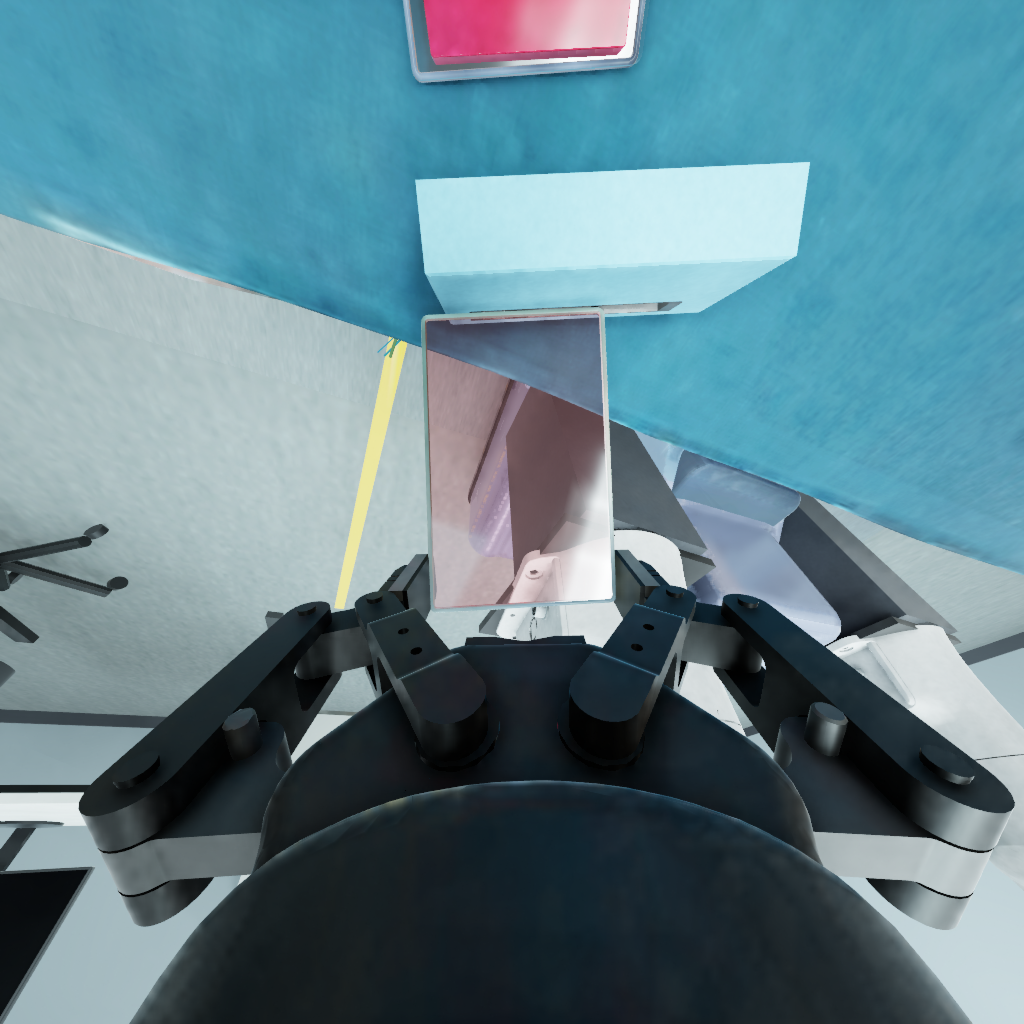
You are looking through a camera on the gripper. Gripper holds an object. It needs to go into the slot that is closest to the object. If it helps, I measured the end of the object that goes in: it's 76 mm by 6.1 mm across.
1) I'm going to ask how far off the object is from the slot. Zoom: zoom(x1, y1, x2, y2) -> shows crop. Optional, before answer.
zoom(210, 240, 730, 760)
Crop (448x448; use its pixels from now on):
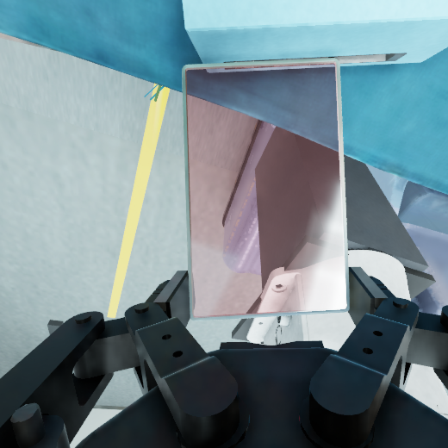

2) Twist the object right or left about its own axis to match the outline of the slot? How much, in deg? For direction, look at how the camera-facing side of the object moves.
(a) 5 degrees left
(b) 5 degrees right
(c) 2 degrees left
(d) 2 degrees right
d
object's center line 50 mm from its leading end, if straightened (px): [264, 169]
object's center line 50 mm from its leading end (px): [263, 167]

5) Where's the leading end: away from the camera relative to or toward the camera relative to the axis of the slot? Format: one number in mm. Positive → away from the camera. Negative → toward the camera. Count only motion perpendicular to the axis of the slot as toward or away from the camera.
-12.1

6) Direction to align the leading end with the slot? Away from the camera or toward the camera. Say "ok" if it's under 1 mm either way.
away
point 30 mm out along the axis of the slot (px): [313, 123]
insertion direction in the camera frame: [-0.05, -0.97, -0.25]
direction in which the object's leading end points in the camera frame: [-0.04, -1.00, -0.06]
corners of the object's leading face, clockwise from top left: [181, 63], [338, 55], [334, 62], [185, 70]

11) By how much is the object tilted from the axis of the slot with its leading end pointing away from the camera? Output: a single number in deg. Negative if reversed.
11

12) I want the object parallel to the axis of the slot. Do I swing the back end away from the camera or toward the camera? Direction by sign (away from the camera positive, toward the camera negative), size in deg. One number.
11
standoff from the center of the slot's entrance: 2.0 mm
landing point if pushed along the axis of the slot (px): [259, 58]
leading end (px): [259, 62]
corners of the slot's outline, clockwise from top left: [233, 61], [396, 53], [386, 61], [235, 68]

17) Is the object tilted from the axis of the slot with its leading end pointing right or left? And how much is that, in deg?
left, 1 degree
